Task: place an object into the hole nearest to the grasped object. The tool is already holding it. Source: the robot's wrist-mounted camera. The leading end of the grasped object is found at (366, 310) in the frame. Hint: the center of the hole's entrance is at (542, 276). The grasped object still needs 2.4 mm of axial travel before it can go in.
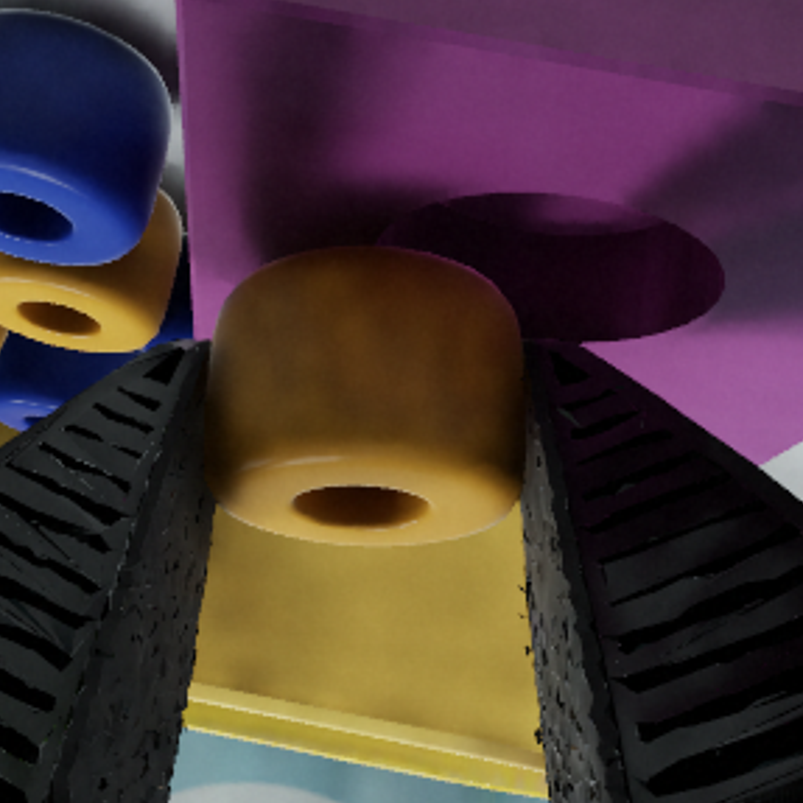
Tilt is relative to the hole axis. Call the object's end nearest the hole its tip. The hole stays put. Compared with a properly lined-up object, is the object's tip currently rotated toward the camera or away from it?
The tip is rotated 4.3° away from the camera.
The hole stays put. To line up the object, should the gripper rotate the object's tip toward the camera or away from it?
Rotate the tip 4.3° toward the camera.
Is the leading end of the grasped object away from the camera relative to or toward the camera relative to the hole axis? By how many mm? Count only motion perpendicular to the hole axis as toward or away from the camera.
away, 7 mm
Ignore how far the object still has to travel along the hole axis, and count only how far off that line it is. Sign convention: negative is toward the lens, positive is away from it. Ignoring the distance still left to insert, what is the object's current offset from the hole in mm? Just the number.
7
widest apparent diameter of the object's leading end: 290 px
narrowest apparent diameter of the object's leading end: 132 px
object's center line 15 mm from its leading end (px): (362, 463)
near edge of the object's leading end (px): (365, 236)
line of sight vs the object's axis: 62.9 degrees
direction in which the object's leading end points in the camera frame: [0.07, -0.91, 0.41]
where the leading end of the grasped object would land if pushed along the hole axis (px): (370, 286)
